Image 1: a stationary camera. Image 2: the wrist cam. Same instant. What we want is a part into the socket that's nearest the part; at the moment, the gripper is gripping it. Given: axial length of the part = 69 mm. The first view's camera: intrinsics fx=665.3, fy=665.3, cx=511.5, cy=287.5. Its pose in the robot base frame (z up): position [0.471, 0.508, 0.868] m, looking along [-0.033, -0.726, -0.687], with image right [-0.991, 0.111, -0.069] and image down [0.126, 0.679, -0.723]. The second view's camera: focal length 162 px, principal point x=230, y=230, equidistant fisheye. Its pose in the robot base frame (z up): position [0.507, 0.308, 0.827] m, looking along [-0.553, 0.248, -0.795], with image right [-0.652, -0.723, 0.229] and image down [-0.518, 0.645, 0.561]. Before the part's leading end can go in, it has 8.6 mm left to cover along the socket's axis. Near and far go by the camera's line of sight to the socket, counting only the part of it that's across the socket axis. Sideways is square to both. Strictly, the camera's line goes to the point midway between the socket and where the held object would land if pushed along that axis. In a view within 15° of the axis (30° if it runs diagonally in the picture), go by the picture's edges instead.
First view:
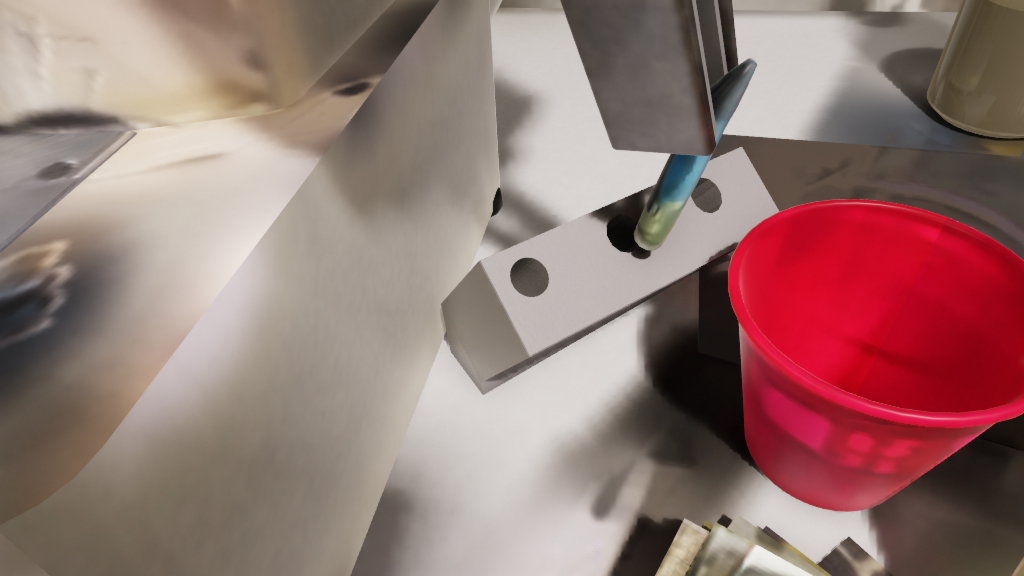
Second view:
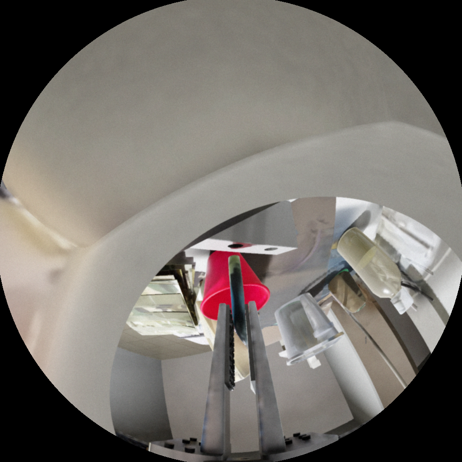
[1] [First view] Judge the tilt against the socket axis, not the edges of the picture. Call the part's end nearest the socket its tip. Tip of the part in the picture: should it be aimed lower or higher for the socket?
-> higher
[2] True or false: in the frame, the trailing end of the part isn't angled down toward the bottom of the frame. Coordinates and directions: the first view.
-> True
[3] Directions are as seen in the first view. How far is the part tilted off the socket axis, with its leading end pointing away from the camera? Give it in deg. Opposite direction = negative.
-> 2
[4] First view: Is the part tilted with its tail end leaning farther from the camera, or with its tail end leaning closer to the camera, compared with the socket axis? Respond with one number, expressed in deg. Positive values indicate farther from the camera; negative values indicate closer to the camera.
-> -2
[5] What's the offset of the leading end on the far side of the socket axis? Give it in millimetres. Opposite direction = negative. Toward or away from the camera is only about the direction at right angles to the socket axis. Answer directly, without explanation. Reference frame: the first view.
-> 0
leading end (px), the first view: x=648, y=237
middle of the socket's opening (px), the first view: x=624, y=233
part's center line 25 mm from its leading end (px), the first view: x=674, y=188
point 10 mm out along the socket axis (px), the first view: x=639, y=222
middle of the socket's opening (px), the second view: x=235, y=246
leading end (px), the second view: x=233, y=257
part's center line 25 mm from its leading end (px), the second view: x=236, y=286
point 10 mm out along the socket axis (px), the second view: x=235, y=258
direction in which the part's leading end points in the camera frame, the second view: [-0.07, -0.80, 0.59]
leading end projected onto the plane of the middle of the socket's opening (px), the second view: x=233, y=247
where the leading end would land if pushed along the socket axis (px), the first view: x=634, y=246
